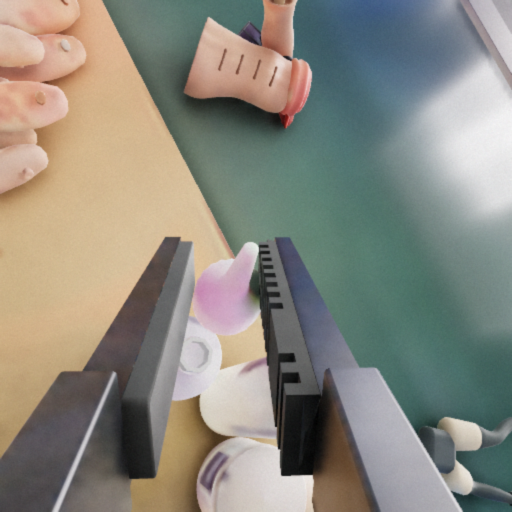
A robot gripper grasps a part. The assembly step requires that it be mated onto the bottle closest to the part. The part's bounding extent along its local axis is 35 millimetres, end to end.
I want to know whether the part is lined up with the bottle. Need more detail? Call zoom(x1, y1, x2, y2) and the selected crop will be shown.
zoom(80, 180, 370, 470)
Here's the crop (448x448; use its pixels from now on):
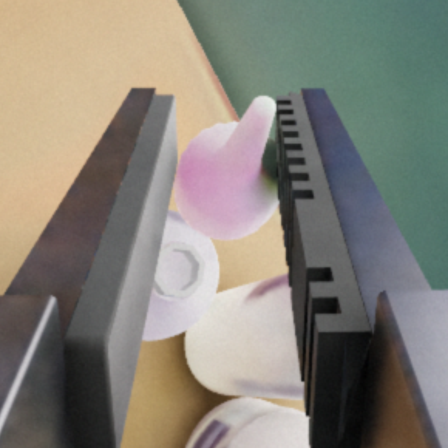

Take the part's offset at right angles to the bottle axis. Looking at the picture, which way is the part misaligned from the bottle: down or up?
Up

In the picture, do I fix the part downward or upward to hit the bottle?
Fix it downward in the picture.

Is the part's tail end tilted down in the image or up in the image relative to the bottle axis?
up

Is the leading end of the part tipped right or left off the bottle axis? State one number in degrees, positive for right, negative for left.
+11.6

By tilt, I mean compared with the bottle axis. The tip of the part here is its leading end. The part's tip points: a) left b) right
b

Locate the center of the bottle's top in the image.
(179, 269)

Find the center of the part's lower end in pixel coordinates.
(224, 190)

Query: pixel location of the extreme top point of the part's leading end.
(224, 141)

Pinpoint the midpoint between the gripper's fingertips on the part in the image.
(228, 128)

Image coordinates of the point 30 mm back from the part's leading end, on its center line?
(253, 120)

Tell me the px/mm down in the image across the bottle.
4.4

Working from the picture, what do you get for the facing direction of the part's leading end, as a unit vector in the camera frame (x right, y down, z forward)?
[-0.18, 0.38, 0.91]

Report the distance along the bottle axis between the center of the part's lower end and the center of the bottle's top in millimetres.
Can't tell exactly when looking along the axis: roughly 42 to 58 mm. A side view would help.

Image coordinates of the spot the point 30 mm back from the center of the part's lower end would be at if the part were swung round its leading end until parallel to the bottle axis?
(302, 149)

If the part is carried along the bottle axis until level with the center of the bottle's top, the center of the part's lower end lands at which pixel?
(154, 226)
